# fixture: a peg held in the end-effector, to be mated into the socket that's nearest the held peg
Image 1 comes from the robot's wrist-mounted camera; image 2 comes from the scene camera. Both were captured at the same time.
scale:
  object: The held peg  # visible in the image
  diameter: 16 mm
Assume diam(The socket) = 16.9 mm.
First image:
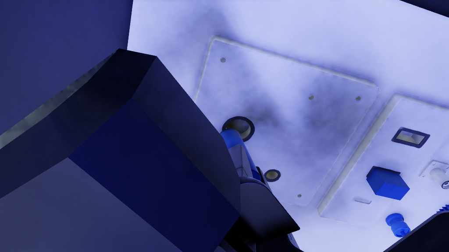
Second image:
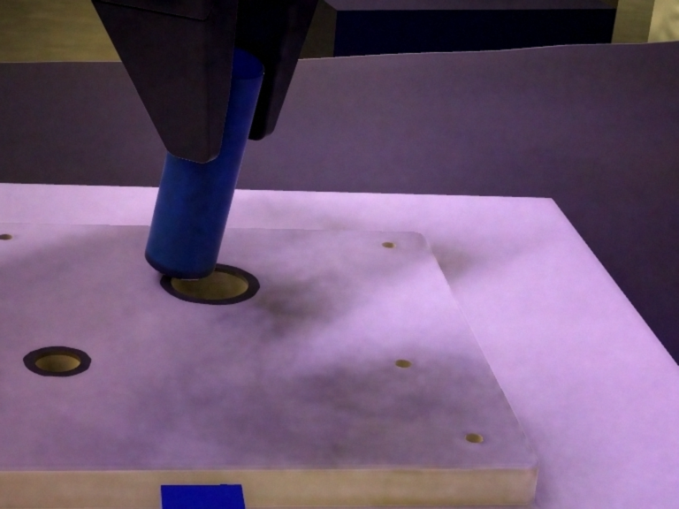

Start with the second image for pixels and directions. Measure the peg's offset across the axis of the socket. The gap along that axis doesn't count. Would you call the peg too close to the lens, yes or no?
No
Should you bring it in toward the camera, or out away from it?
In toward the camera
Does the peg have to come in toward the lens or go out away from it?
in
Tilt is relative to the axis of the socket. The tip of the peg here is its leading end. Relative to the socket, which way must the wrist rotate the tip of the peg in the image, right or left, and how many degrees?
Right, 9 degrees
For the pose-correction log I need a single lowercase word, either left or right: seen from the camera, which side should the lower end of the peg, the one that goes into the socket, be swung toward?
right
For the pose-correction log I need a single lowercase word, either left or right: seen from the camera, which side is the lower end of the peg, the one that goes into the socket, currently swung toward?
left
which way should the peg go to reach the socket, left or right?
right
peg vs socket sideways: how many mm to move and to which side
6.9 mm, right
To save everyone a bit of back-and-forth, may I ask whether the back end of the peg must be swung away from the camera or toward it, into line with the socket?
Away
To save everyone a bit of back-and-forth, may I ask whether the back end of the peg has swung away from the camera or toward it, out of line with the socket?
Toward
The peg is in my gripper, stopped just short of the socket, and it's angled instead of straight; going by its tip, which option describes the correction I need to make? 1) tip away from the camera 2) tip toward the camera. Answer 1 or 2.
2
